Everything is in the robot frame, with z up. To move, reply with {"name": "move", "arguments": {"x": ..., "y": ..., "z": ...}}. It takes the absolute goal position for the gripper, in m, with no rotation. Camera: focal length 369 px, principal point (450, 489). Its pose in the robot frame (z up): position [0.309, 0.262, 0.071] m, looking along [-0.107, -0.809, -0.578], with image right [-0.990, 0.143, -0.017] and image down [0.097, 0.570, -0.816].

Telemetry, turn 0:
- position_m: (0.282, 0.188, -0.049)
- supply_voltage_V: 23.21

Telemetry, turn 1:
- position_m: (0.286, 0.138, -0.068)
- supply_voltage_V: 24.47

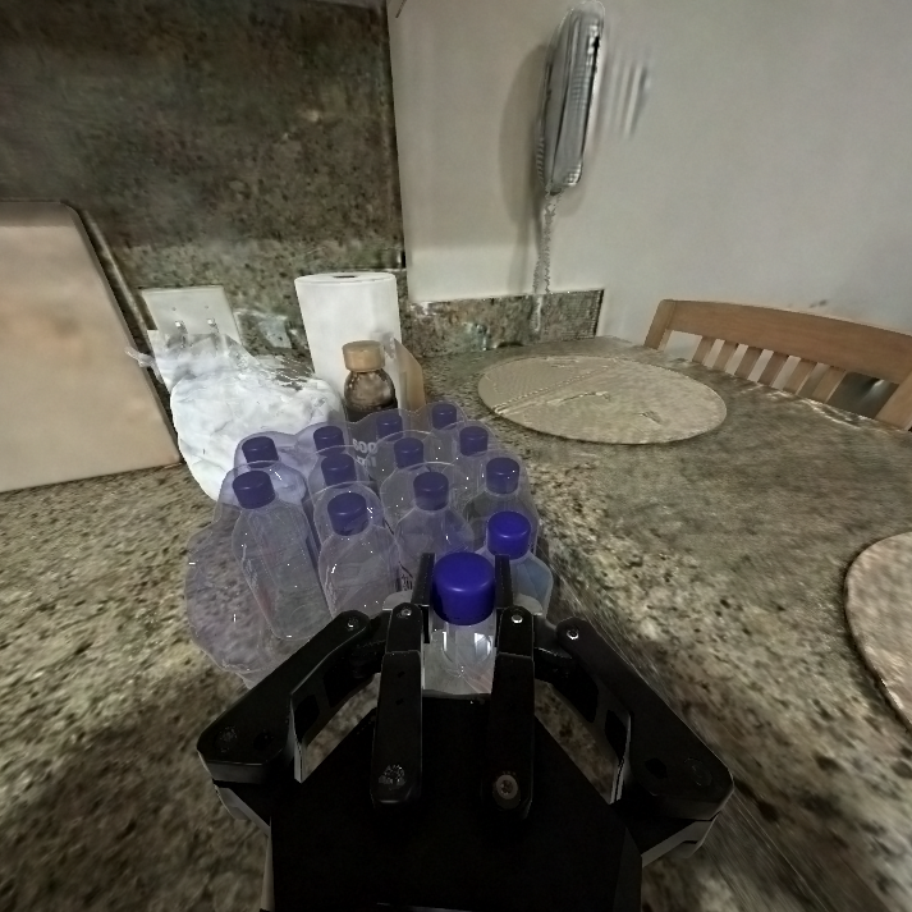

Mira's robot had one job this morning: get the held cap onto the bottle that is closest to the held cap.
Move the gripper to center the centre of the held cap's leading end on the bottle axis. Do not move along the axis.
{"name": "move", "arguments": {"x": 0.284, "y": 0.139, "z": -0.068}}
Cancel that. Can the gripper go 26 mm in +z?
{"name": "move", "arguments": {"x": 0.286, "y": 0.138, "z": -0.042}}
